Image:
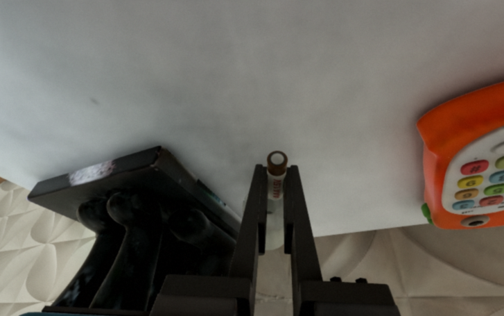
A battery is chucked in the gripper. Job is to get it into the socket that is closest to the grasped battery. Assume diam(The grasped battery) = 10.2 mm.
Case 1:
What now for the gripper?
Tilt the battery's rear end 9 degrees away from the viewer, pivoting on its leading end. Shift the battery 3.9 mm to the left and 3.6 mm toward the viewer. Then push it straight in.
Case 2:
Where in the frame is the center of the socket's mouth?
[268, 206]
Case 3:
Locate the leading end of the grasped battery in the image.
[275, 193]
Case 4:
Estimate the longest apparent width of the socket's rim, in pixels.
17 px
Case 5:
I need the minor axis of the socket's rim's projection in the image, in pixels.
15 px
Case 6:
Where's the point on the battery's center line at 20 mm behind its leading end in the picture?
[276, 179]
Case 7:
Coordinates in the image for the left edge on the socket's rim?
[260, 205]
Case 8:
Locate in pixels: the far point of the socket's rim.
[269, 198]
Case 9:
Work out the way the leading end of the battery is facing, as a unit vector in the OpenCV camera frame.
[0.02, 0.49, 0.87]
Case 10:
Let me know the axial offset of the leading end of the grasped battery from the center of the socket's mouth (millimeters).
11.6 mm
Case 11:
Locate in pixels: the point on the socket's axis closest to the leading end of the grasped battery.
[268, 197]
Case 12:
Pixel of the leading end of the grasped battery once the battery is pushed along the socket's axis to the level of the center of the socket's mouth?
[274, 201]
